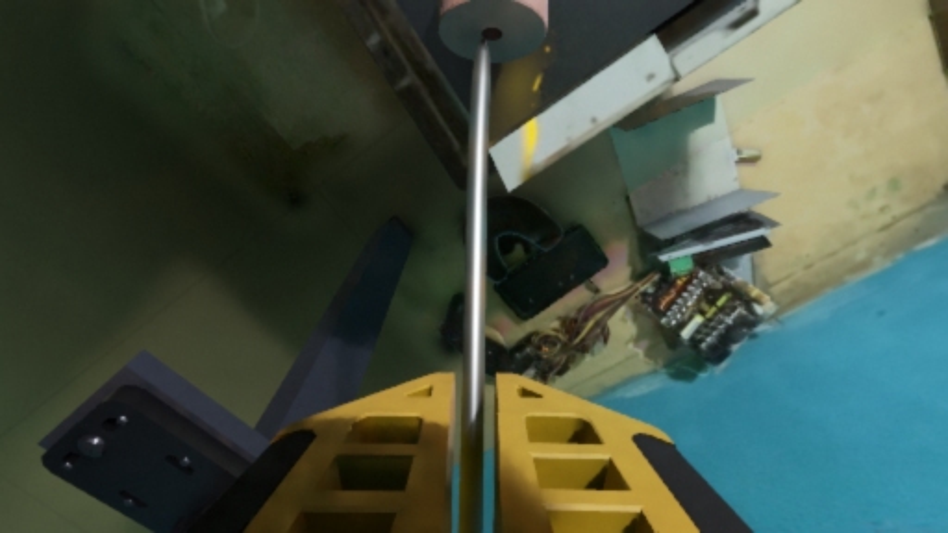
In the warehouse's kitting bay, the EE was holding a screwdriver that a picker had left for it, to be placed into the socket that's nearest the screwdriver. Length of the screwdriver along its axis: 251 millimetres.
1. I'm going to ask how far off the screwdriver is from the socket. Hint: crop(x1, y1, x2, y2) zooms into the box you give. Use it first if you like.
crop(370, 0, 560, 190)
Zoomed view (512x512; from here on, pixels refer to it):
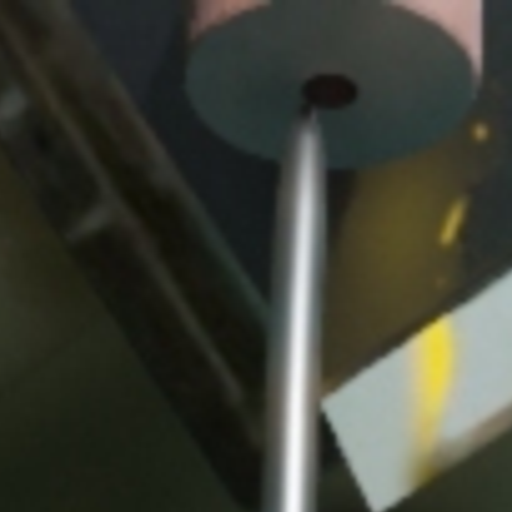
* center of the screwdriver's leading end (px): (305, 108)
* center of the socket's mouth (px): (329, 91)
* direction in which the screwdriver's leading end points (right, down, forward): [0.03, -0.96, 0.28]
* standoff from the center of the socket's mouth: 2.8 mm
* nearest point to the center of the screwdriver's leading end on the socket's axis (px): (328, 118)
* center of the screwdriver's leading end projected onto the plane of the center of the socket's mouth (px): (306, 81)
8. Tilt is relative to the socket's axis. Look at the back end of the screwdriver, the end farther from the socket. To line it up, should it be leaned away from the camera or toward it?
Away
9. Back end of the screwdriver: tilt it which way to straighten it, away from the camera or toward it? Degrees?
Away from the camera, 12°
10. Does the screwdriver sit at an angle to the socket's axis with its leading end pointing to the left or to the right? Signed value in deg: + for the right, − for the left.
-1
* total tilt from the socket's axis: 12°
